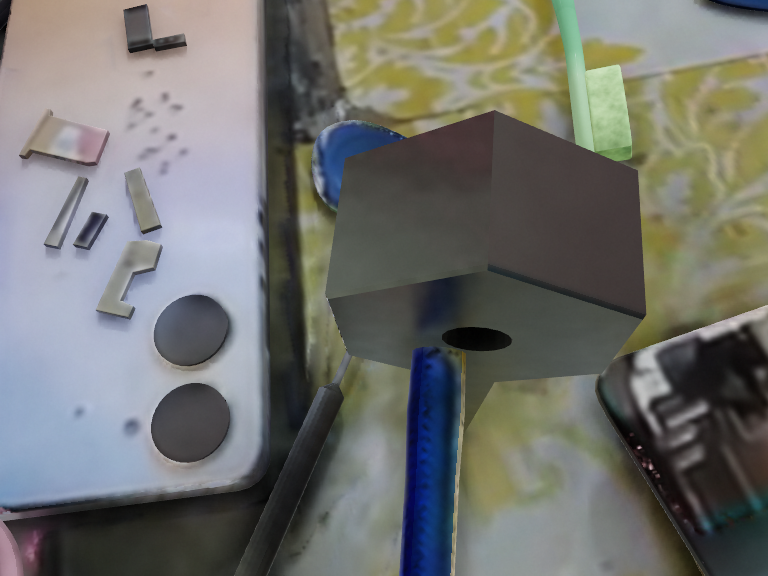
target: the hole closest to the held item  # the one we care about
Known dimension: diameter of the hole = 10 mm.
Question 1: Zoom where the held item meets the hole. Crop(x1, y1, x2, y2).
crop(300, 270, 560, 530)
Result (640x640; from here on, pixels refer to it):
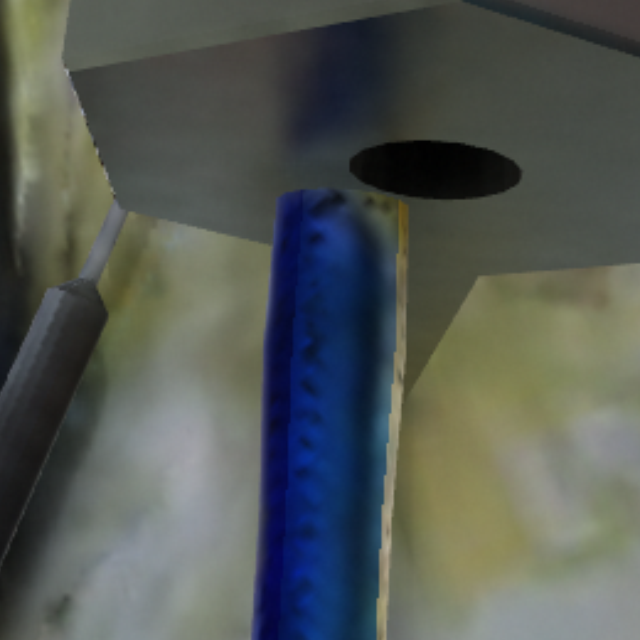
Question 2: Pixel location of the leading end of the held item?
(342, 205)
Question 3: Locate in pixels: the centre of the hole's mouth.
(434, 171)
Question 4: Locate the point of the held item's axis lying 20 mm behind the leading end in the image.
(322, 551)
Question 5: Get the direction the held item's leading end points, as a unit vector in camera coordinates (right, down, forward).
[0.08, -0.94, 0.33]
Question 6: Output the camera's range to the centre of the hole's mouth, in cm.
9.8 cm
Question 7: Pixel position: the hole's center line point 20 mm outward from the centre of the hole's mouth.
(417, 523)
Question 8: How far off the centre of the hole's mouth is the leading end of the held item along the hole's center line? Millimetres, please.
1.3 mm
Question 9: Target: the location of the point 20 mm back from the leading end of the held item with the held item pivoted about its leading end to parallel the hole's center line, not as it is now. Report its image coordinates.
(317, 548)
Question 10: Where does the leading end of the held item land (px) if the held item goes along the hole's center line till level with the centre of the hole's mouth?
(343, 184)
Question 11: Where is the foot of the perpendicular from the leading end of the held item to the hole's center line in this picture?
(433, 193)
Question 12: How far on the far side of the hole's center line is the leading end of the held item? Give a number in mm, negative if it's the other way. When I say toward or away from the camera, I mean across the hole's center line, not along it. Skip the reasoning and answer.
3.4
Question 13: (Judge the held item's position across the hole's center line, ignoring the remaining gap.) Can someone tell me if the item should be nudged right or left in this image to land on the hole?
It should be nudged right.
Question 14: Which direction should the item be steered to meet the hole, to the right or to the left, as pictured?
It should be steered to the right.
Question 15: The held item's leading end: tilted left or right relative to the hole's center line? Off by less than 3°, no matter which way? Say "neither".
neither
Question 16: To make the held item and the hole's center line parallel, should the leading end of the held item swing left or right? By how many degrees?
right, 1°
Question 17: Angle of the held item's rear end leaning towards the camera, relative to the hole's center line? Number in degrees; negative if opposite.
-5
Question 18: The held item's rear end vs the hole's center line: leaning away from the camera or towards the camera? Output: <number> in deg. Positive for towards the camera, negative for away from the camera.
-5
